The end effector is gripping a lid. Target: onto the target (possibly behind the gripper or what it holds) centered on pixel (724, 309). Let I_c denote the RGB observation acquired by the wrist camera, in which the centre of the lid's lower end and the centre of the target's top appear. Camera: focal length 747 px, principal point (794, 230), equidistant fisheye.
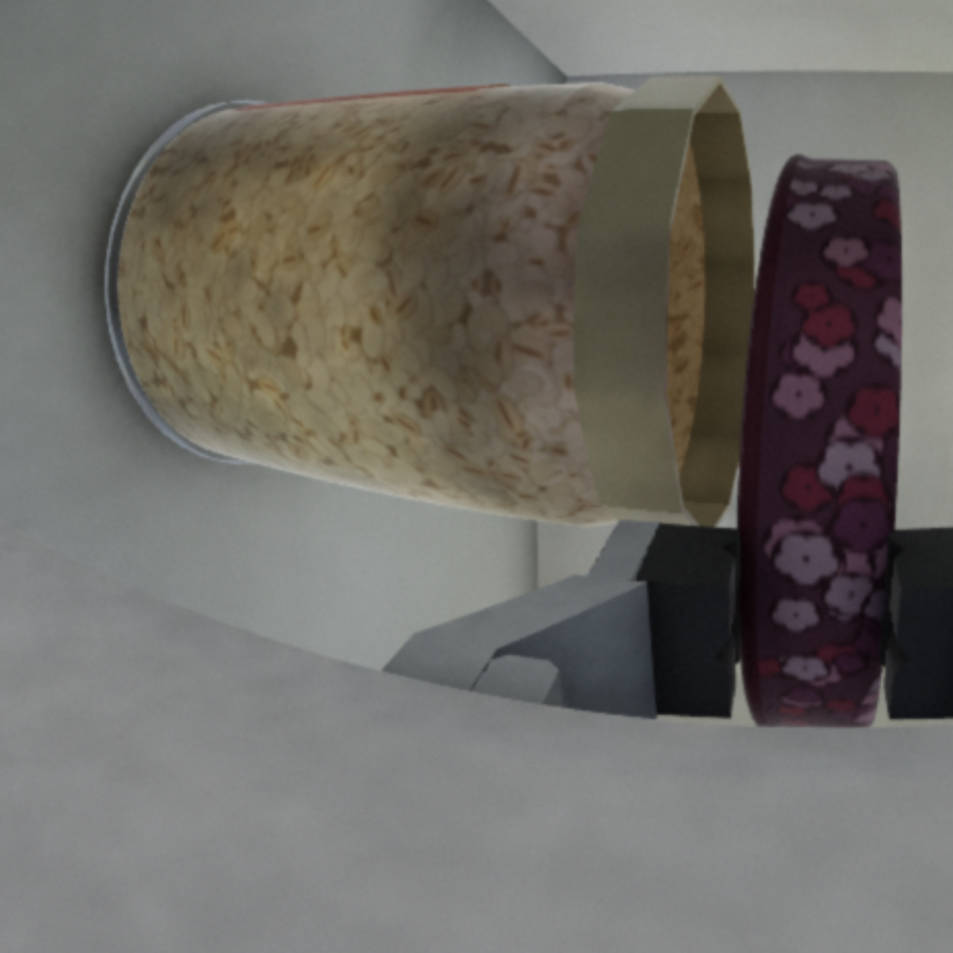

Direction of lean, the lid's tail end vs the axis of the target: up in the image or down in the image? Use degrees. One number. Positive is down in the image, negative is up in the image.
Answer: 0

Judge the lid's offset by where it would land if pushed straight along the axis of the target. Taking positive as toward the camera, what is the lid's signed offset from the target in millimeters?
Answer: +16 mm

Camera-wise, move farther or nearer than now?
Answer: Farther

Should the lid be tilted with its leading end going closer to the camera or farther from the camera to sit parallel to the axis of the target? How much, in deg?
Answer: 0°

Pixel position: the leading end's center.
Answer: (784, 442)

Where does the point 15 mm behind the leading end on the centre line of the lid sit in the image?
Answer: (866, 446)

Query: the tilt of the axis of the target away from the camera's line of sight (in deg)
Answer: 79°

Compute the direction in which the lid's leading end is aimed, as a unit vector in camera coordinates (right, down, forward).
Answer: [-0.99, -0.03, 0.10]

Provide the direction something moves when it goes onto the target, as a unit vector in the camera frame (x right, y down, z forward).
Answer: [-1.00, -0.02, 0.09]

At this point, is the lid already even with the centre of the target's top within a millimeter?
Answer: no

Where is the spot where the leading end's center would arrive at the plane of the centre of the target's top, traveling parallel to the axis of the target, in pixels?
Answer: (702, 437)

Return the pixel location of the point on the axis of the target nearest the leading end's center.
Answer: (797, 311)
